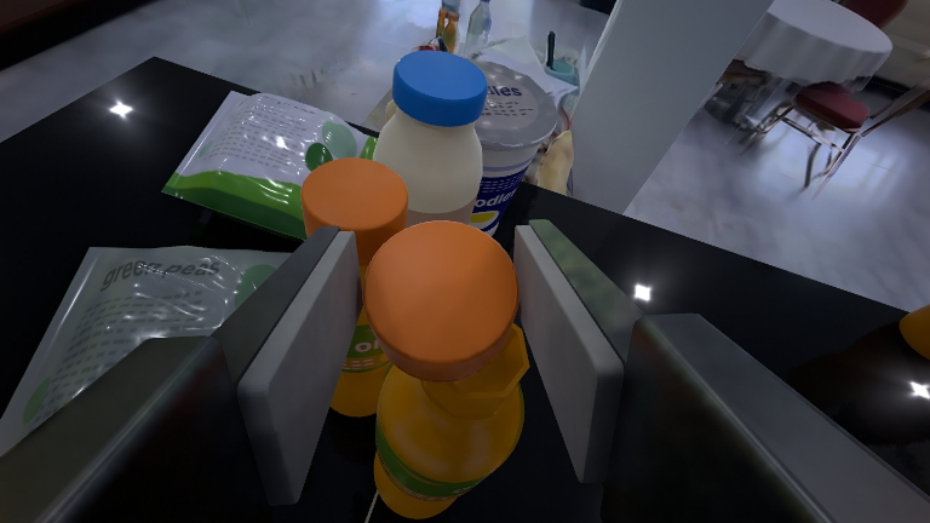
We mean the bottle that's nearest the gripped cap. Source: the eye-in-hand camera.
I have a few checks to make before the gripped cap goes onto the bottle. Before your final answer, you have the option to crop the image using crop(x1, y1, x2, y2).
crop(240, 200, 550, 510)
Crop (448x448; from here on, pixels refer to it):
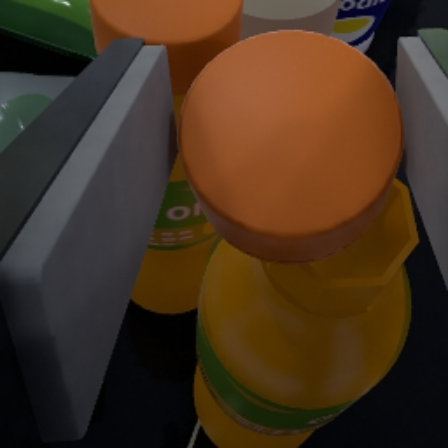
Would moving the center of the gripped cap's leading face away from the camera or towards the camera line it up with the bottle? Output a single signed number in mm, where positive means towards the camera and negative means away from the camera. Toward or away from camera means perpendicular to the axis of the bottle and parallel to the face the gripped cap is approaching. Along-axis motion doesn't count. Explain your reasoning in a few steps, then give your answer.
Lower end at [293, 165], bottle at [345, 214]
Gap along the axis ≈ 7.7 mm
Pushed straight on, it lands at [286, 187]
Its miss has a component of 3.6 px away from the camera
Scale that way ≈ 5.1 px/mm
Offset = 3.6 / 5.1 = 0.7 mm
Answer: 0.7
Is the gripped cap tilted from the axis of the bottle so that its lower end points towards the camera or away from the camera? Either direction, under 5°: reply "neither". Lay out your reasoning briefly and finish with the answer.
If it were straight, the gripped cap would be seen about 31° from end-on
It's seen about 19° from end-on
Its back end leans 31 - 19 = 12° towards the camera, so its lower end points away from the camera
Answer: Away
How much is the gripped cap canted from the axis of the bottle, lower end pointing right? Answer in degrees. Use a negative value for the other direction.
5
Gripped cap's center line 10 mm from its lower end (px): [292, 143]
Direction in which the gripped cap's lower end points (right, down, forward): [-0.04, 0.45, 0.89]
